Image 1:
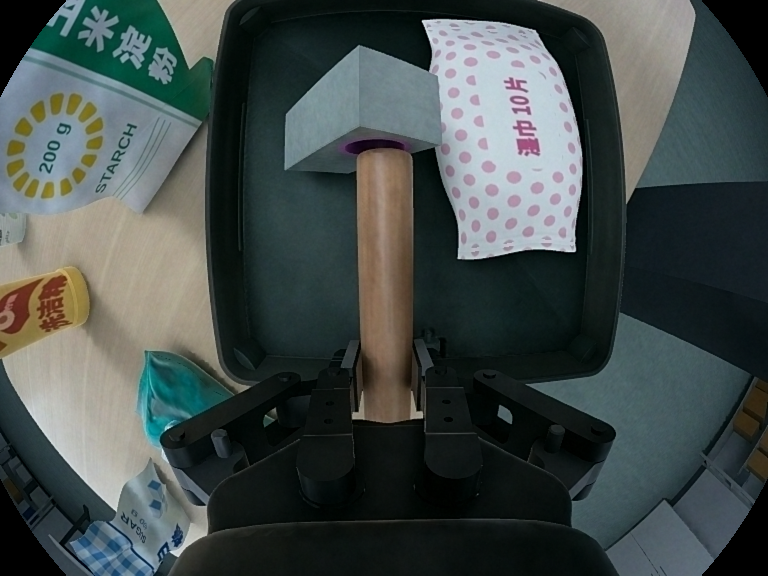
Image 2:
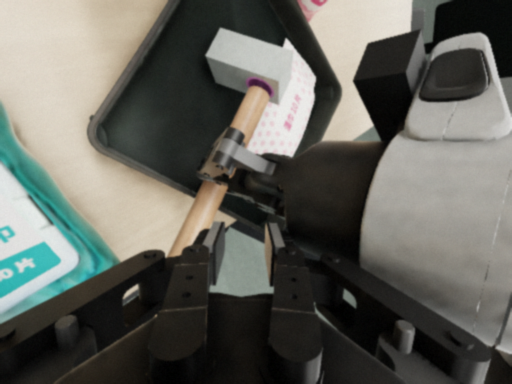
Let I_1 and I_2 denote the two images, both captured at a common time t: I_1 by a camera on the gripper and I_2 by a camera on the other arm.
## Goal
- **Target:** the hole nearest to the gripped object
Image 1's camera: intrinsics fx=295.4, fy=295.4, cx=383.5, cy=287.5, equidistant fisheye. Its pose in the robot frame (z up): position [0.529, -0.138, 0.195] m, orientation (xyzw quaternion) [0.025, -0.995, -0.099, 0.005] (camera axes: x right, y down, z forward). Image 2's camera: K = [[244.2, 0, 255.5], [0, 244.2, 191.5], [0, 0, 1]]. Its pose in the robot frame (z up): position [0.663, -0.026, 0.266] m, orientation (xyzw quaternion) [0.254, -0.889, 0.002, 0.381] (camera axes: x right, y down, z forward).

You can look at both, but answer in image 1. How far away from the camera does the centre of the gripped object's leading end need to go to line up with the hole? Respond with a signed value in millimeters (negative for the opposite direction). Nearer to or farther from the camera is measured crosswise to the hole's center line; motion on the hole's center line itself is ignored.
-2.9
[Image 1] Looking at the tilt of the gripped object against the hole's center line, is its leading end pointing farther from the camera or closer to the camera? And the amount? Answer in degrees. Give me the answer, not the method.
farther, 1°
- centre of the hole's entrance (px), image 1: (374, 148)
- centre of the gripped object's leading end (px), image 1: (384, 154)
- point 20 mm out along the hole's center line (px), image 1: (375, 190)
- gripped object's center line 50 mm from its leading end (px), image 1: (385, 262)
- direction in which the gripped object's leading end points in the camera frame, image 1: [-0.01, -0.98, -0.18]
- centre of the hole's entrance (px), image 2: (259, 88)
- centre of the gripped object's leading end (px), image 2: (259, 93)
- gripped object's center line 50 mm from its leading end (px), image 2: (240, 132)
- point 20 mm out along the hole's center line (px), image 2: (252, 104)
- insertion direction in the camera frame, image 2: [0.41, -0.90, 0.15]
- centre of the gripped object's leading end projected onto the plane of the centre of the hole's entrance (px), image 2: (260, 91)
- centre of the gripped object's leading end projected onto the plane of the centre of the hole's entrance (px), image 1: (384, 149)
